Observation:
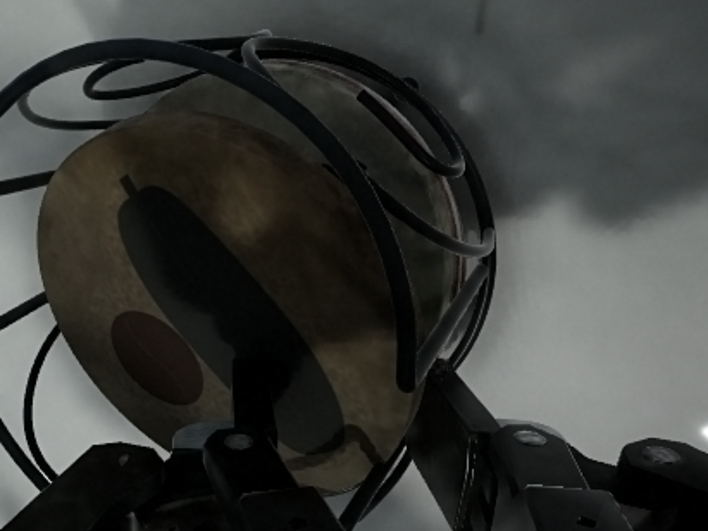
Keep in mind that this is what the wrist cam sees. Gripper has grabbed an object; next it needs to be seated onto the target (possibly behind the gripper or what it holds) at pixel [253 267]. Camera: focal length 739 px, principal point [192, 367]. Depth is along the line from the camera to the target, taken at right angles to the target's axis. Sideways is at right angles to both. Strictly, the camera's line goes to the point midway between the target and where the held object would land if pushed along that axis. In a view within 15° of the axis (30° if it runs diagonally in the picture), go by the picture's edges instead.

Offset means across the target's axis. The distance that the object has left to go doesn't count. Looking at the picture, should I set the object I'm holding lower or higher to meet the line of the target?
higher

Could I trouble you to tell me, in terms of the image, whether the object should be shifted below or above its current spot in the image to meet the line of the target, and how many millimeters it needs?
Above, 5.2 mm

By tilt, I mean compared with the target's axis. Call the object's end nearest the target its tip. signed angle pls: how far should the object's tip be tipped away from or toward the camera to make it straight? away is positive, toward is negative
+12°

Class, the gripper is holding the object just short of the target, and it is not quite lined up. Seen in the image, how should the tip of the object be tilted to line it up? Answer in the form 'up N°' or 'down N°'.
down 7°

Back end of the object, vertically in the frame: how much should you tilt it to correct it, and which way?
7°, up

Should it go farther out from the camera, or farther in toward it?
Farther out from the camera, 1.3 mm.

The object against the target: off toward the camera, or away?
toward the camera

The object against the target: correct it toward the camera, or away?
away
